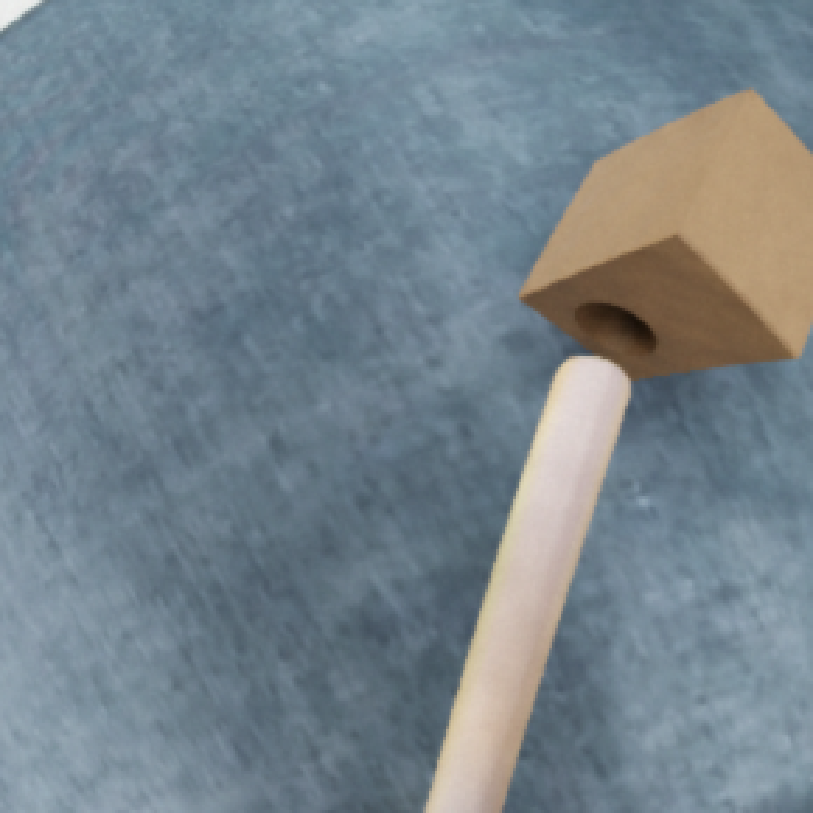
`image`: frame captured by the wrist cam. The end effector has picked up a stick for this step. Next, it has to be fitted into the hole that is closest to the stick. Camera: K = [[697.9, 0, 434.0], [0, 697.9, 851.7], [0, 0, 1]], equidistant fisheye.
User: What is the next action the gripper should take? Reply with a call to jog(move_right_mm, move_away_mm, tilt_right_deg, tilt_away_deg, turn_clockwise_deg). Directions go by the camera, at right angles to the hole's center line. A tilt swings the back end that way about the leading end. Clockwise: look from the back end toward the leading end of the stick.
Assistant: jog(-0.1, -3.4, -8, -4, 0)
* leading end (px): (598, 366)
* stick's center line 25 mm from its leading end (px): (566, 473)
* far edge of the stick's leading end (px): (593, 377)
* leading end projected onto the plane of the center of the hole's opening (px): (612, 337)
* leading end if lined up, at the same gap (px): (601, 359)
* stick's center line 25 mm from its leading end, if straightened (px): (551, 465)
